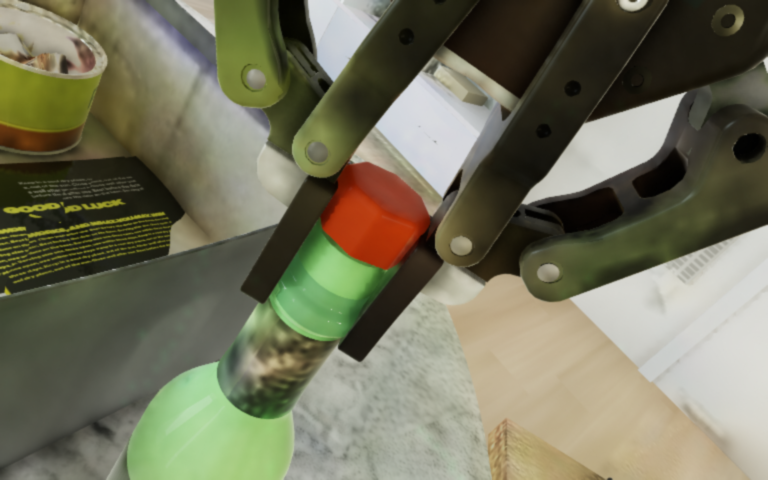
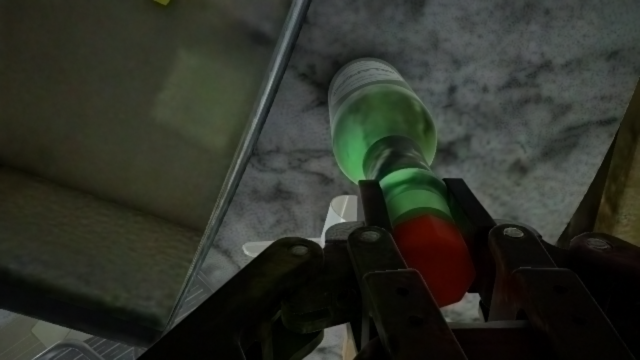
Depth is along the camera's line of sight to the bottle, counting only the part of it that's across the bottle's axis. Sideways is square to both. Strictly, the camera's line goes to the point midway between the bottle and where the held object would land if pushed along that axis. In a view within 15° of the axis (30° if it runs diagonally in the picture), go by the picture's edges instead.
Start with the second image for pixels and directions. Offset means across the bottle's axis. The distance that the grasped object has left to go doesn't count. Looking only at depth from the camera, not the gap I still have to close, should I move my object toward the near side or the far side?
Toward the near side.
